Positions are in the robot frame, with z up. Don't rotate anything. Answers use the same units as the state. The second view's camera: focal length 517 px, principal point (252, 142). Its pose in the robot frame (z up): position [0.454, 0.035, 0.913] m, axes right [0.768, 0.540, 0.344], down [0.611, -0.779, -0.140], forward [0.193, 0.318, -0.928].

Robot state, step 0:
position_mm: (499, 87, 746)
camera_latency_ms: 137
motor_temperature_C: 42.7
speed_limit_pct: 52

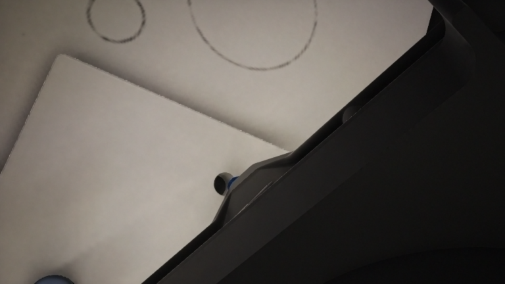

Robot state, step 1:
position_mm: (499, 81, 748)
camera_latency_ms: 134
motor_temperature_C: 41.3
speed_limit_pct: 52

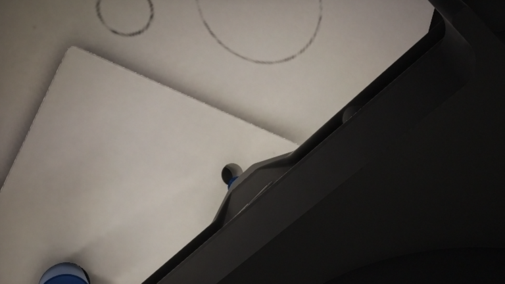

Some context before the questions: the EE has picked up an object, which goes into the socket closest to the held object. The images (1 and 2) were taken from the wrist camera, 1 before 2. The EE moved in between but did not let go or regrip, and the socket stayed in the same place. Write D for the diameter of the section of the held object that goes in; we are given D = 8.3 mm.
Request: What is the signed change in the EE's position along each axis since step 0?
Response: (0, -6, 2)

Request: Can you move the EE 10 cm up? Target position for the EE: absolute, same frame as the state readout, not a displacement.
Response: (499, 81, 848)
